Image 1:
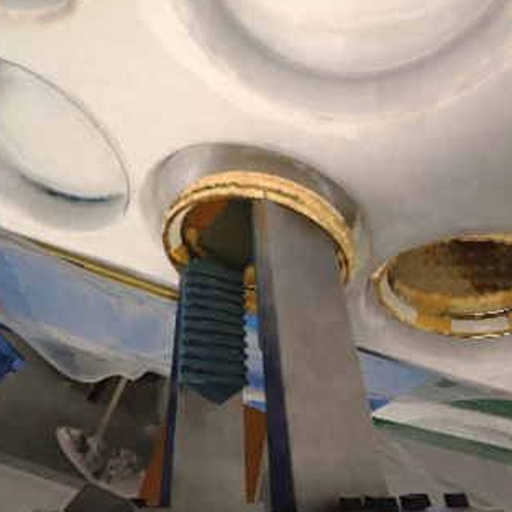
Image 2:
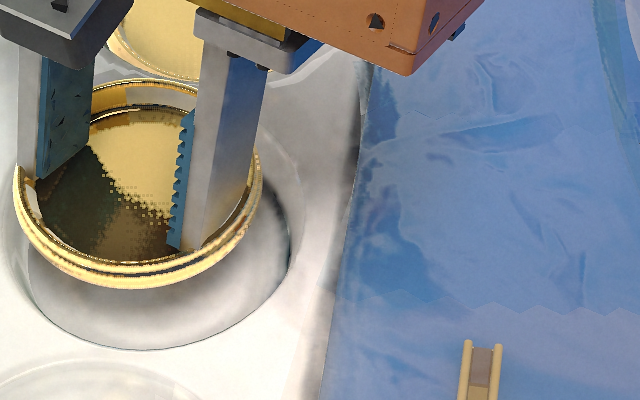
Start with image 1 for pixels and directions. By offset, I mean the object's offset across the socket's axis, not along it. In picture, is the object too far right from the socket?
Yes
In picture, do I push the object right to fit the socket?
No
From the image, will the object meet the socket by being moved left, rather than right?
Yes
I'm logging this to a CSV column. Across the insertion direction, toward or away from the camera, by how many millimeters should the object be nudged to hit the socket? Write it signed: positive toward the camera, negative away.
-3.7
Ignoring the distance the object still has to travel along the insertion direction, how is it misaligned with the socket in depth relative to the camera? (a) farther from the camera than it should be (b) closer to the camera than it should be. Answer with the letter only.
b
